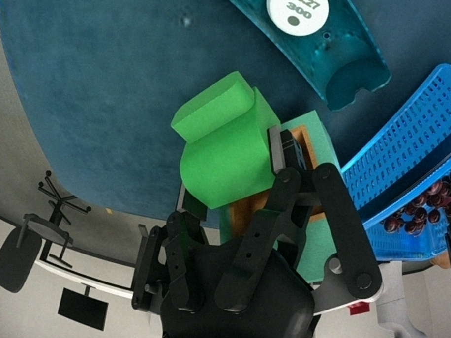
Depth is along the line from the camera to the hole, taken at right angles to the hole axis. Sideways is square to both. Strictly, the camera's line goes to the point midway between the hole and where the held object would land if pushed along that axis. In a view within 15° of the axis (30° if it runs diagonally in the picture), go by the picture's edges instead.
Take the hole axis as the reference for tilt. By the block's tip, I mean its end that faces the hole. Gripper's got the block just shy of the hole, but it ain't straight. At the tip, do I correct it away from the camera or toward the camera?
Away

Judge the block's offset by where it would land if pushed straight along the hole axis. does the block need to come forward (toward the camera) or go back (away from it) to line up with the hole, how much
forward, 19 mm

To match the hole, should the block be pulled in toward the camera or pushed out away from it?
Pulled in

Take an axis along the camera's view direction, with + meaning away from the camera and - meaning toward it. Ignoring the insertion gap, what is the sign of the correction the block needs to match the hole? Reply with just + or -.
-

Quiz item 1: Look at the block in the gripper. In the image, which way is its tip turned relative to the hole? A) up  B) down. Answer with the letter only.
B

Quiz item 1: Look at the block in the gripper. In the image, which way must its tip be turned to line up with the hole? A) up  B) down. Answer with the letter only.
A

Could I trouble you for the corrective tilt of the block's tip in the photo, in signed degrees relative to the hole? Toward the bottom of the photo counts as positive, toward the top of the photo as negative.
-7°
